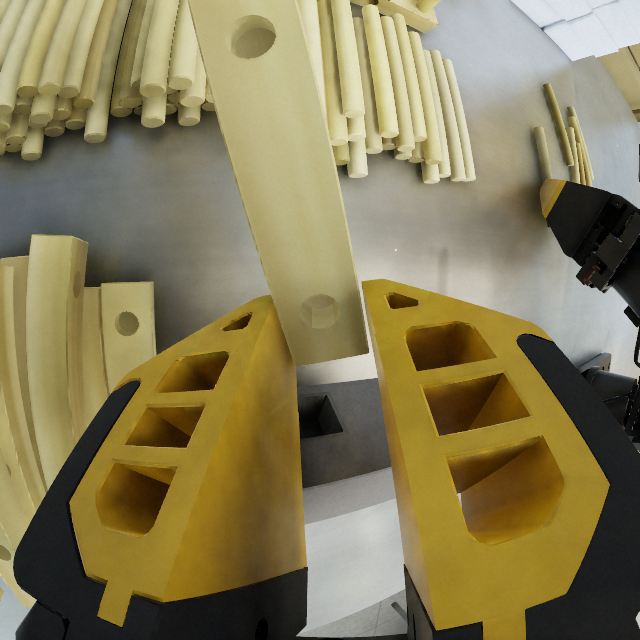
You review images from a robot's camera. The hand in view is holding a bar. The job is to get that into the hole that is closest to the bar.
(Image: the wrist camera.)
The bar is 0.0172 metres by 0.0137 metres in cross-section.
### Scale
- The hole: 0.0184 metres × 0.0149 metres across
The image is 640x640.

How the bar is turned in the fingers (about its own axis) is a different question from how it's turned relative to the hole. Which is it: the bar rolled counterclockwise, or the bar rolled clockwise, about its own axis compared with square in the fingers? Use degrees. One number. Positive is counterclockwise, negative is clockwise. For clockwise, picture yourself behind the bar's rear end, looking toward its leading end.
4
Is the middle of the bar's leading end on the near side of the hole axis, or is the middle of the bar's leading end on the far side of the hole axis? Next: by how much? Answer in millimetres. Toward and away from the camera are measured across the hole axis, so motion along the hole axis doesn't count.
Far side, 0.2 mm
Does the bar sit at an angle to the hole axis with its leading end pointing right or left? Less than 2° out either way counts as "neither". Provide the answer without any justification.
Right
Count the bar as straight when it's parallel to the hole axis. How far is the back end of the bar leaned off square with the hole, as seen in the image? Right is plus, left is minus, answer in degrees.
-25°
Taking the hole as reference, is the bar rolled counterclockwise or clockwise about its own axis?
Clockwise
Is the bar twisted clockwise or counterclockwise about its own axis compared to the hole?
Clockwise
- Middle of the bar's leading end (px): (330, 343)
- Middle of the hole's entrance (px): (307, 416)
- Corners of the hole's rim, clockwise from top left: (271, 400), (326, 394), (343, 431), (284, 441)
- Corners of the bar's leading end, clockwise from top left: (296, 333), (361, 320), (370, 354), (295, 368)
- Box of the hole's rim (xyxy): [271, 394, 343, 441]
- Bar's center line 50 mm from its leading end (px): (276, 126)
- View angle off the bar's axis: 53°
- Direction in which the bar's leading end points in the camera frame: [0.21, 0.81, 0.54]
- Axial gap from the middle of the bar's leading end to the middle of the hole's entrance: 29.0 mm
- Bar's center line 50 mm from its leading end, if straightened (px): (400, 130)
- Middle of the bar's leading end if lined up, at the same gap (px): (332, 344)
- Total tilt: 26°
